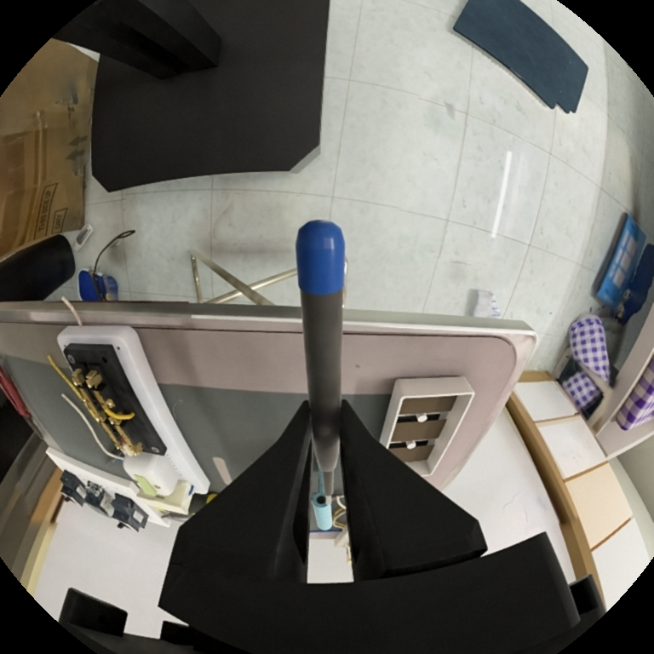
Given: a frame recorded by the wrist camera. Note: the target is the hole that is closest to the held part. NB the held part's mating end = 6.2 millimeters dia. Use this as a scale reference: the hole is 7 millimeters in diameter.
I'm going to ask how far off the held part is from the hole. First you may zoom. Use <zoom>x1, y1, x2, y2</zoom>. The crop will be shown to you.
<zoom>270, 440, 370, 540</zoom>
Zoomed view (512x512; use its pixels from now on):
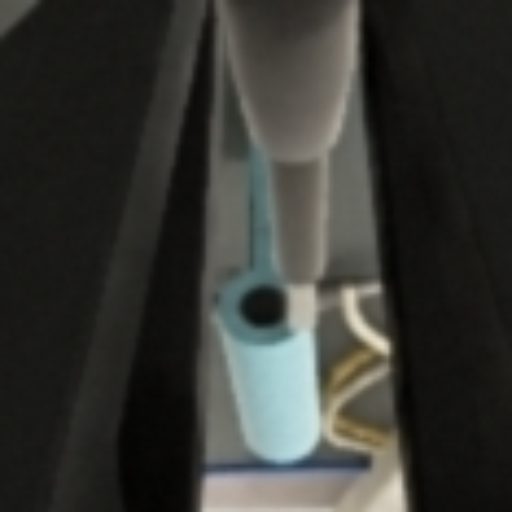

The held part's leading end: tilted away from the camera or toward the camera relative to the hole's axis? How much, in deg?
away, 6 degrees

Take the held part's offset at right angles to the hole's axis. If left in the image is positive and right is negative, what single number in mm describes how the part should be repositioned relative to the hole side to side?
+5.1 mm

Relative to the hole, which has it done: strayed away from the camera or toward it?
toward

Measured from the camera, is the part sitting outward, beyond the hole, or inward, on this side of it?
Inward

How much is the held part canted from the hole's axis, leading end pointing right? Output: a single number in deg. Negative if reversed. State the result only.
-1
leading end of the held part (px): [302, 329]
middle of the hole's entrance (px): [263, 306]
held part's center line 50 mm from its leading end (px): [297, 205]
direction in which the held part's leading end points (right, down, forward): [0.02, 0.81, 0.59]
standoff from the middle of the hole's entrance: 3.2 mm
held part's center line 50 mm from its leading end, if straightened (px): [287, 167]
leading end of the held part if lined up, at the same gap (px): [262, 298]
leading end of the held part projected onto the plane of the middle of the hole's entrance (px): [303, 337]
